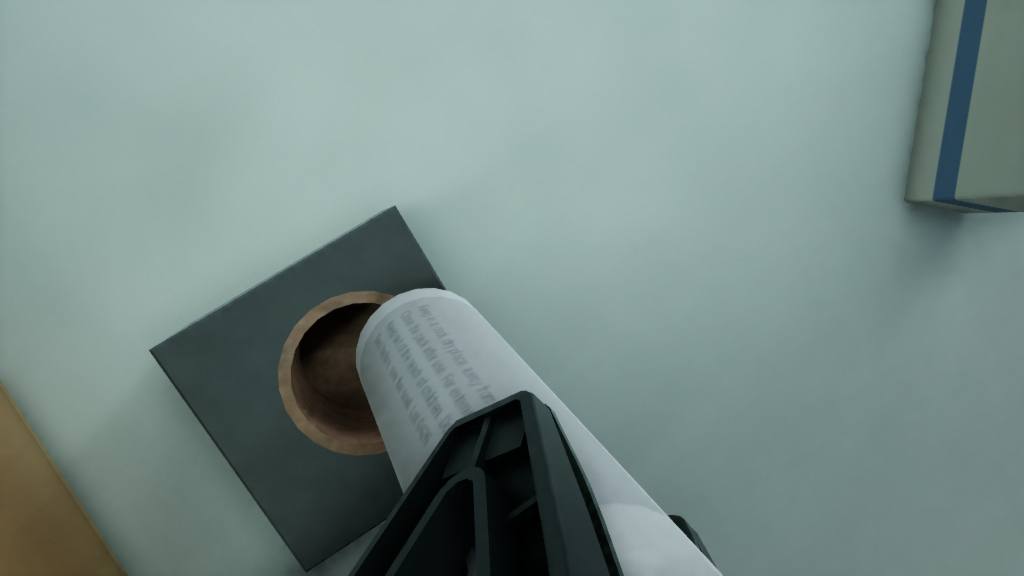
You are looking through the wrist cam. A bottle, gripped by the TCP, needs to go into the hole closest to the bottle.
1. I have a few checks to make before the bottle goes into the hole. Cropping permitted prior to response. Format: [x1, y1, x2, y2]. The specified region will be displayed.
[220, 120, 660, 560]
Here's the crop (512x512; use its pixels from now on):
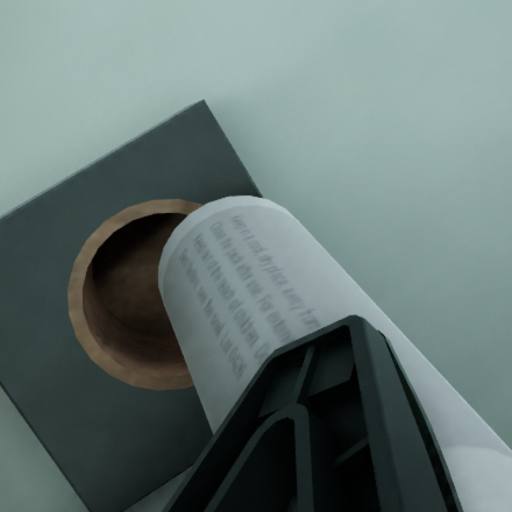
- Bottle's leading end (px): [234, 265]
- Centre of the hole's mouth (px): [168, 295]
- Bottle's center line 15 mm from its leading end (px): [255, 299]
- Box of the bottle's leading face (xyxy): [158, 193, 305, 334]
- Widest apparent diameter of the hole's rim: 171 px
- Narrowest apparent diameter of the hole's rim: 163 px
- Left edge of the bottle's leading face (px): [157, 271]
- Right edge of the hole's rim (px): [252, 291]

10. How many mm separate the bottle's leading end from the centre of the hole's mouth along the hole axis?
Unclear from nearly end-on: probably 3 to 20 mm. A side view would help.
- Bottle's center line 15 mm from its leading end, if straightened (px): [244, 279]

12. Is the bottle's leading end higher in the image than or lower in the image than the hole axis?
Higher

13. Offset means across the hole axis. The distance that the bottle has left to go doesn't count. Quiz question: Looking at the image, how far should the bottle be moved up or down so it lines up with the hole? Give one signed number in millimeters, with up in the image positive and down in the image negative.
-5.9 mm

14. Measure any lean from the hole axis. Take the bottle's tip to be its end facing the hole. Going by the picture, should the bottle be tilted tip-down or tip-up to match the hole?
tip-down

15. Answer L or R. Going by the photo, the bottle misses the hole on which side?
R

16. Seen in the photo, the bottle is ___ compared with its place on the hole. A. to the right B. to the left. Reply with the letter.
A

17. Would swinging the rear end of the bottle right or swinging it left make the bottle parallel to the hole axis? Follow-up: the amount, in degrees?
6.7 deg left
